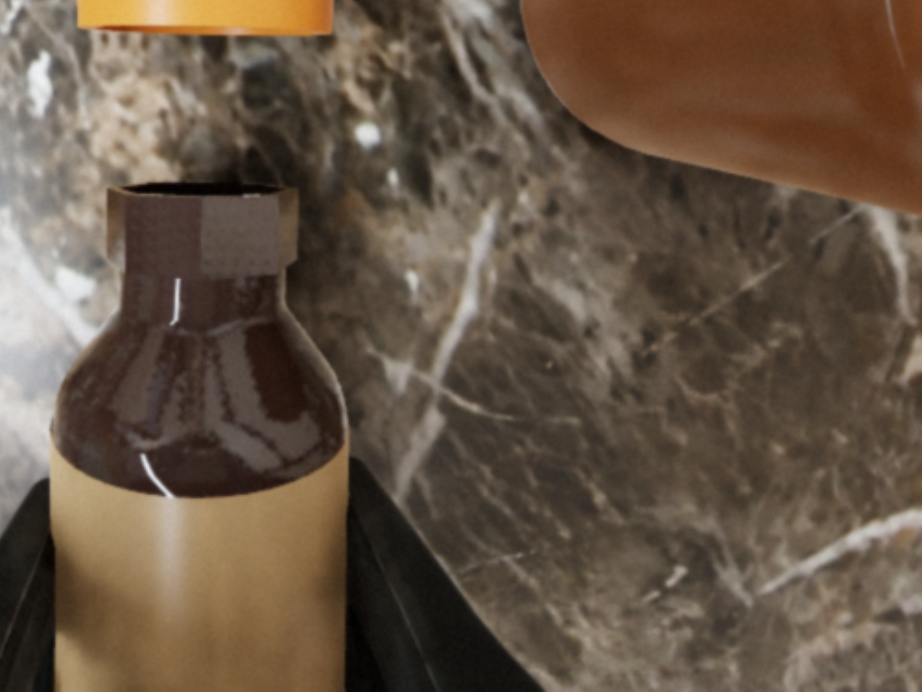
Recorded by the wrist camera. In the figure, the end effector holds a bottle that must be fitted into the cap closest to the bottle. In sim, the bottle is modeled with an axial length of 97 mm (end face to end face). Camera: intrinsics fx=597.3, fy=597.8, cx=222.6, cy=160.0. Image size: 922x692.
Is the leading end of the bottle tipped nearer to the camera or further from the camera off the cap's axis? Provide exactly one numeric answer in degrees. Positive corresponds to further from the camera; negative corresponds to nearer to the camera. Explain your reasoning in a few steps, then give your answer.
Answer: If it were straight, the bottle would be seen about 103° from end-on
It's seen about 95° from end-on
Its rear end leans 103 - 95 = 8° nearer to the camera, so its leading end points further from the camera
=> 8

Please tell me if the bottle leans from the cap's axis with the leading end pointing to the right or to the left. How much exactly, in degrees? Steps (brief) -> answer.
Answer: Leading end at (202, 188)
50 mm back along its center line: (200, 525)
If it were straight, that would be at (198, 494)
The difference has a component of 2.6 px to the right
At about 6.51 px/mm, that's 2.6 / 6.51 = 0.4 mm
Its rear end leans asin(0.4 / 50) = 0° that way
=> 0°

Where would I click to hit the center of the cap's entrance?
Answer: (205, 31)

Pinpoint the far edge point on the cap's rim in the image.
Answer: (205, 34)

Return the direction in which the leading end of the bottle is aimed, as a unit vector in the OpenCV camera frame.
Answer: [0.01, -1.00, -0.04]

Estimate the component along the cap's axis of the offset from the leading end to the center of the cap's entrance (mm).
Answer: 22.1

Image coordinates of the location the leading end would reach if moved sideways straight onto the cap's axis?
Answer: (203, 193)

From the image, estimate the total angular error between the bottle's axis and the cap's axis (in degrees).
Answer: 8
